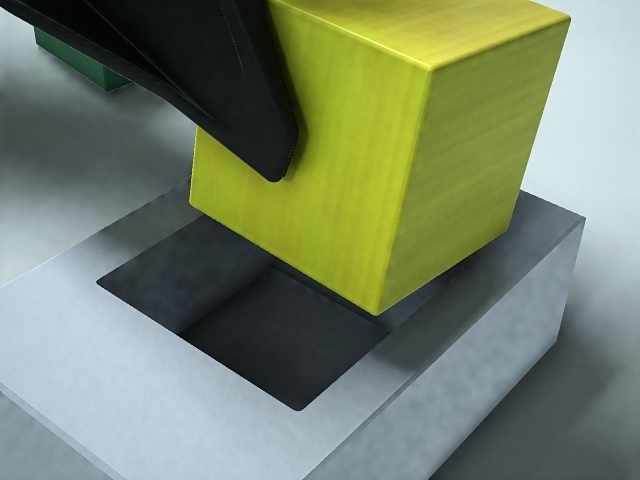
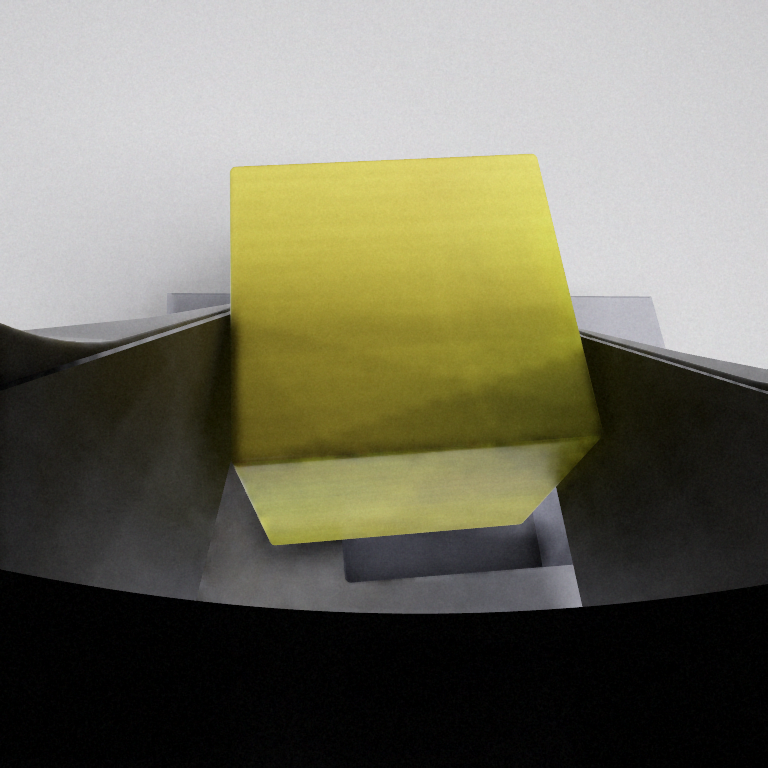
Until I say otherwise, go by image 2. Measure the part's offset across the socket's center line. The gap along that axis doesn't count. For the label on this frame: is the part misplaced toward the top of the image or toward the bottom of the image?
Top
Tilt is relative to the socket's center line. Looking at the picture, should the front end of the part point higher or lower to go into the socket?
higher
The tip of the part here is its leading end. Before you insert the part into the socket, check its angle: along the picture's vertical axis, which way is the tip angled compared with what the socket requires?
Down
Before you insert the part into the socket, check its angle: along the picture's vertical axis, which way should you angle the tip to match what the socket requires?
Up
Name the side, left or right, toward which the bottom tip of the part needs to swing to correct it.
left
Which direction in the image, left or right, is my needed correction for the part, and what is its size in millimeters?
Right, 17.7 mm
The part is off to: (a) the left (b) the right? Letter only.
a
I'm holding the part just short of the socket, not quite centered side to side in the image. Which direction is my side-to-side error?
Leftward.
